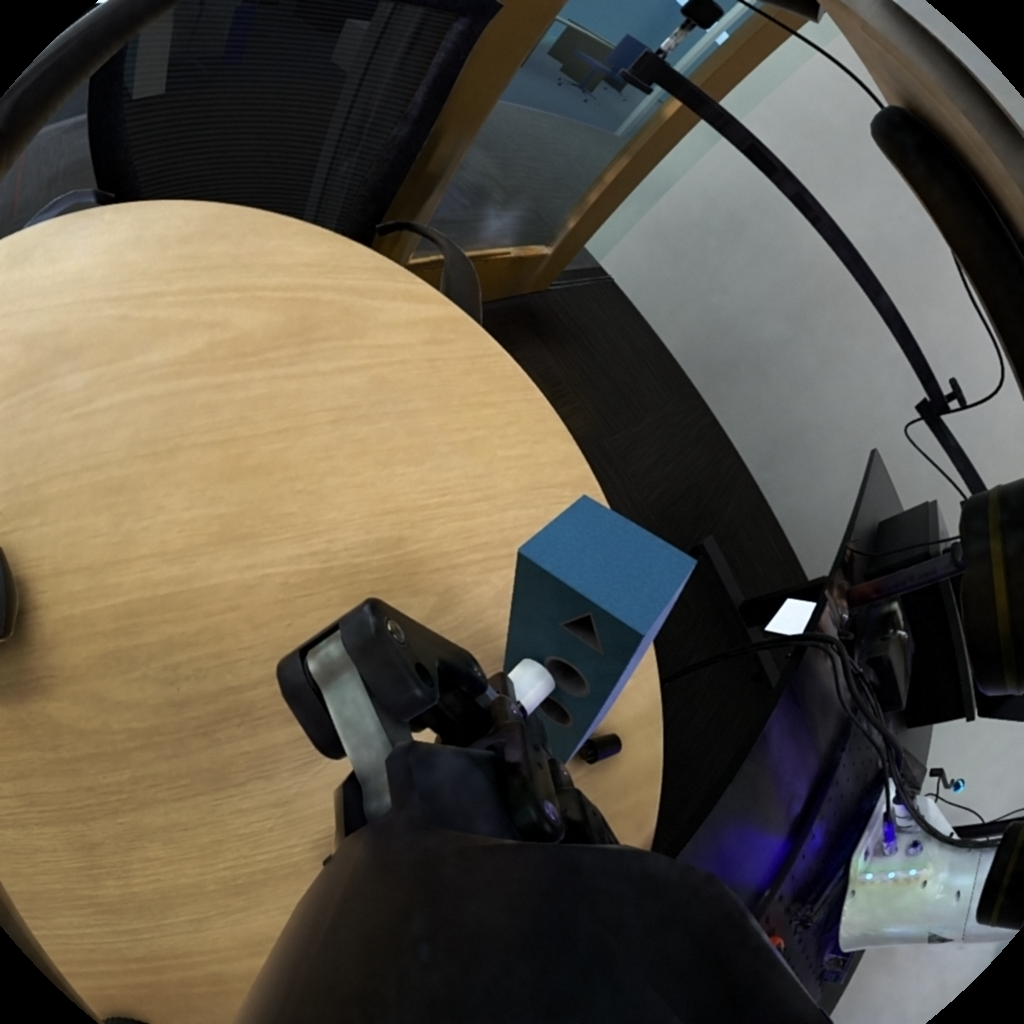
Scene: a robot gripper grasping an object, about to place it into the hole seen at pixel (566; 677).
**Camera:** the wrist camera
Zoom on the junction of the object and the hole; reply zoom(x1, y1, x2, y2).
zoom(480, 590, 640, 750)
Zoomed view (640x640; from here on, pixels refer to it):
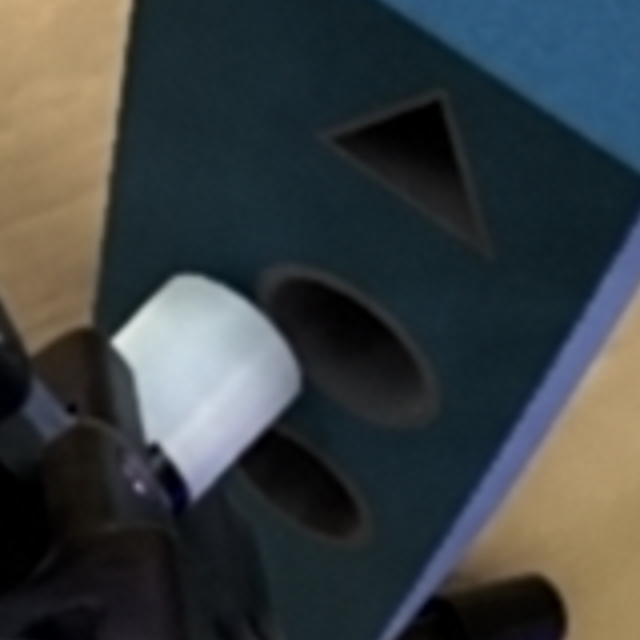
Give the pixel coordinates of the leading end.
[235, 335]
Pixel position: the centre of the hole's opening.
[346, 349]
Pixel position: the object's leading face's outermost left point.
[172, 279]
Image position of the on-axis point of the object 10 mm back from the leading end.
[174, 398]
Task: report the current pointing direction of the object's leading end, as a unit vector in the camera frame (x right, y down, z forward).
[0.66, -0.49, 0.58]
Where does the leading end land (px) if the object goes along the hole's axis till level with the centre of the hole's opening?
[244, 326]
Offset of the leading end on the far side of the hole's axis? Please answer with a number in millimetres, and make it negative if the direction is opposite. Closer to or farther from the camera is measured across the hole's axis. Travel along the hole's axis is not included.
+12.0
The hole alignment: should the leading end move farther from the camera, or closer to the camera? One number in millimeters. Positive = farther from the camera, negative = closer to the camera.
-12.0
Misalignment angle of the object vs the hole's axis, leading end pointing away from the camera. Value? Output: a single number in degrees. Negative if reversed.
-1
